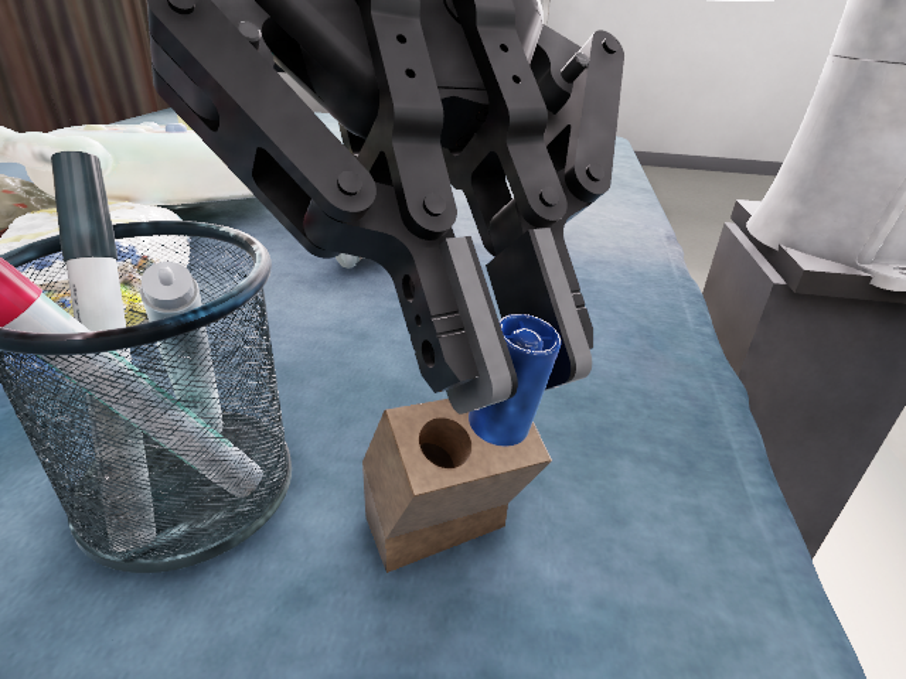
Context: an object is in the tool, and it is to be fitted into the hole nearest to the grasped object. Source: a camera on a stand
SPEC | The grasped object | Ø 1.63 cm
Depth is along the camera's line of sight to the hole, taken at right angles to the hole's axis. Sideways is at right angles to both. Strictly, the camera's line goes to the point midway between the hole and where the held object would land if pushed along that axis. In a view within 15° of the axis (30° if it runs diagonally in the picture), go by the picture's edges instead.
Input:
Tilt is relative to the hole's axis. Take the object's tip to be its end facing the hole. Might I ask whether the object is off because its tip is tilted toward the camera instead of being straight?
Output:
Yes
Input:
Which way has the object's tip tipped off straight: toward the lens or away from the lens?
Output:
Toward the lens, by 7.9°.
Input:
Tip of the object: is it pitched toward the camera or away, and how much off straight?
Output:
Toward, 7.9°
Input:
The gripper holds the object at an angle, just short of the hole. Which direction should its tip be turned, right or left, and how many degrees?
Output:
Left, 12.6 degrees
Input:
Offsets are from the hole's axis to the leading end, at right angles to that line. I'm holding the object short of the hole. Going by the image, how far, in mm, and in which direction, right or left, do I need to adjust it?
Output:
9 mm, left
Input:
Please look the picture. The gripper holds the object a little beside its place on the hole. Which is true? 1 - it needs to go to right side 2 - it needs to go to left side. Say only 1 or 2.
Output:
2
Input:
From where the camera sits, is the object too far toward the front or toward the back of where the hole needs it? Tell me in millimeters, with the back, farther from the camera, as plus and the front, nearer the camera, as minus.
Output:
-6 mm
